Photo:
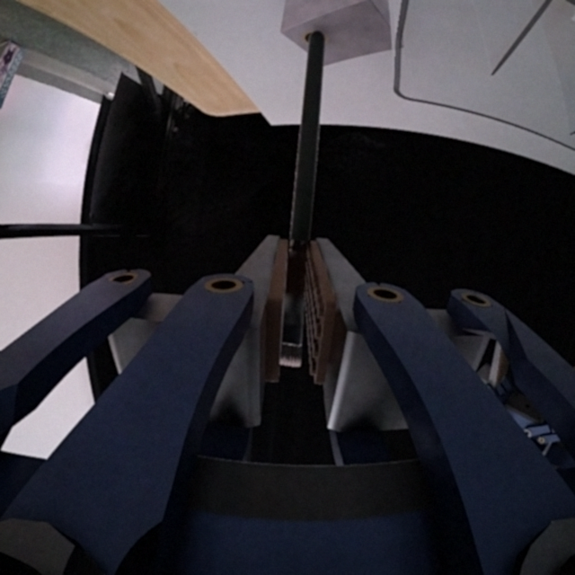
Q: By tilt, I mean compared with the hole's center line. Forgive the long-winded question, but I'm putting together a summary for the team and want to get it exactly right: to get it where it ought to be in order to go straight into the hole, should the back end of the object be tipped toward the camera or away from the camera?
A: Away
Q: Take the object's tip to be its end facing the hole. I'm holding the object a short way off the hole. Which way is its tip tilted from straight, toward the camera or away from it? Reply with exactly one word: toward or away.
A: away
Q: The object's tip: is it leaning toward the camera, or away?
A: away
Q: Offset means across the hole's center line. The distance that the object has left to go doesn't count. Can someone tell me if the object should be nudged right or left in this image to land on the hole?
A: It should be nudged left.
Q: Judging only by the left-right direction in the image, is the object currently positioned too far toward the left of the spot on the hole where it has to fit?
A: No
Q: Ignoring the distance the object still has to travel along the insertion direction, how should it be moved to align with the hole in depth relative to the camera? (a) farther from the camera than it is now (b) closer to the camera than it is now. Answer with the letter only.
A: a
